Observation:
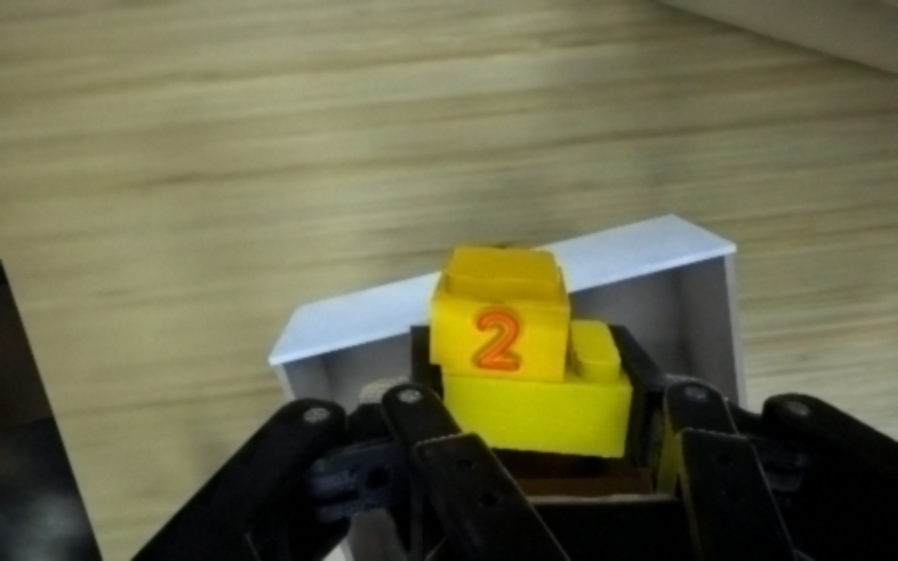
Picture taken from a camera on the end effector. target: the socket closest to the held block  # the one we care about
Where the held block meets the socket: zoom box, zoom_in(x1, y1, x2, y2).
zoom_in(240, 81, 720, 561)
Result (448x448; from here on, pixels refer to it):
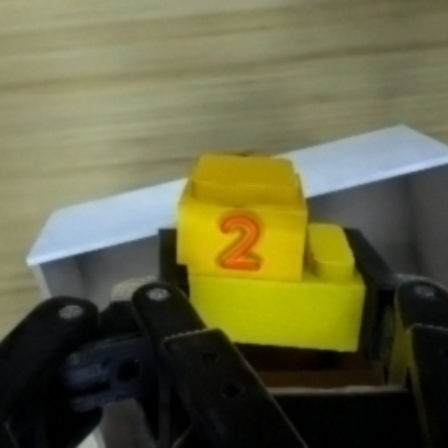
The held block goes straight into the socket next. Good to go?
No. Twist the held block 10° counterclockwise, as seen from its back end. Move the held block 6.1 mm right and 18.6 mm away from the camera. Then guide it straight in.
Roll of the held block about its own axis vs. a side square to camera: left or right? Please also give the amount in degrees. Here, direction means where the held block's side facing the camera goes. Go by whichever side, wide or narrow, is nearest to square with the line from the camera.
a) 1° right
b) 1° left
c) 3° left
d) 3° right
d
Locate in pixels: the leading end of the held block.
(264, 313)
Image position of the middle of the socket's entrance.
(282, 339)
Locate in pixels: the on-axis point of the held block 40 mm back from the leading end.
(274, 181)
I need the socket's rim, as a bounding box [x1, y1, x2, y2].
[202, 311, 375, 372]
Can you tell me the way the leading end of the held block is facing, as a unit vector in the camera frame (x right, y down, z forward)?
[-0.03, 0.95, 0.31]
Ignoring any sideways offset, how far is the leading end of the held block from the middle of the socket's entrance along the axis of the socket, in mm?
19.4 mm
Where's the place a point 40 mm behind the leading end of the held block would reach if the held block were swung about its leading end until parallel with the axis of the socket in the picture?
(273, 180)
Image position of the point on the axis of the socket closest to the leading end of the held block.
(286, 286)
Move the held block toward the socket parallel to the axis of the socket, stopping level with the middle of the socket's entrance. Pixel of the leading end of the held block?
(259, 370)
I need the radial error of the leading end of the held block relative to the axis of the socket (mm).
19.6 mm
